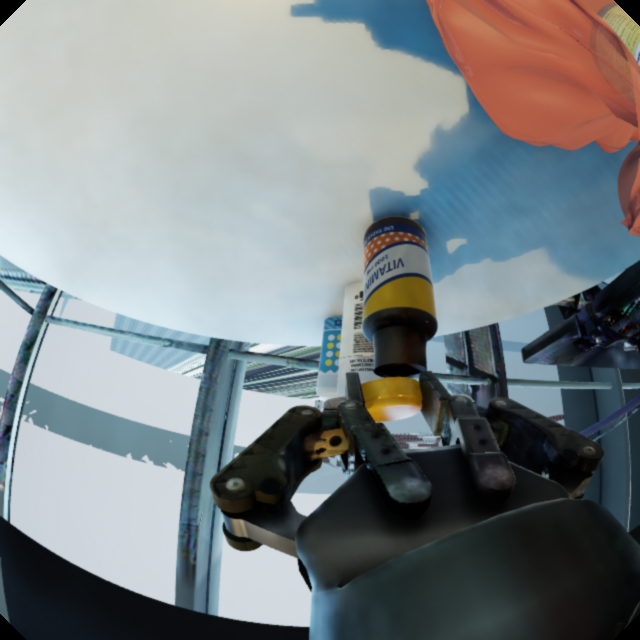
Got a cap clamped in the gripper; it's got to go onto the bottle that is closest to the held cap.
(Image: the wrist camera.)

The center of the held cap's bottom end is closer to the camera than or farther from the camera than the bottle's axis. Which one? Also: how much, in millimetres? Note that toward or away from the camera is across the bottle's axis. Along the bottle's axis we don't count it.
4.7 mm farther
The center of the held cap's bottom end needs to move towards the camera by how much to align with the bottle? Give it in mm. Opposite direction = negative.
4.7
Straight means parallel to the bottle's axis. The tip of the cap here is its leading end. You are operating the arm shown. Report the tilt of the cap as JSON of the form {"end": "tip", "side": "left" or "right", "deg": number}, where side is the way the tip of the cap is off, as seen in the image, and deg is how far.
{"end": "tip", "side": "left", "deg": 8}
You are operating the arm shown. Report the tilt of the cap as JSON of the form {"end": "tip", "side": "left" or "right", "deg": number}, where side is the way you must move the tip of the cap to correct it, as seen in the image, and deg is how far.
{"end": "tip", "side": "right", "deg": 8}
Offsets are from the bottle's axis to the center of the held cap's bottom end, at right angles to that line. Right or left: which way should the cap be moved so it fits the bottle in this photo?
right
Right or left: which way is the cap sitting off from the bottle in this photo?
left
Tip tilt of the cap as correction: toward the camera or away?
As correction, the tip should be tilted 5° toward the camera.
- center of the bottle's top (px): (400, 371)
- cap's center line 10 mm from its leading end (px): (388, 405)
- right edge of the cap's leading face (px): (420, 385)
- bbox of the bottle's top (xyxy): [373, 363, 427, 379]
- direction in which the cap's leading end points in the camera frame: [-0.01, -0.84, 0.54]
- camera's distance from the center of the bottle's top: 17.7 cm
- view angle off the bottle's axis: 73°
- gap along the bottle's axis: 9.6 mm
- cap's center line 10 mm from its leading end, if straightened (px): (386, 406)
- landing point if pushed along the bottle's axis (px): (387, 374)
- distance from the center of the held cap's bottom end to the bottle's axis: 9.1 mm
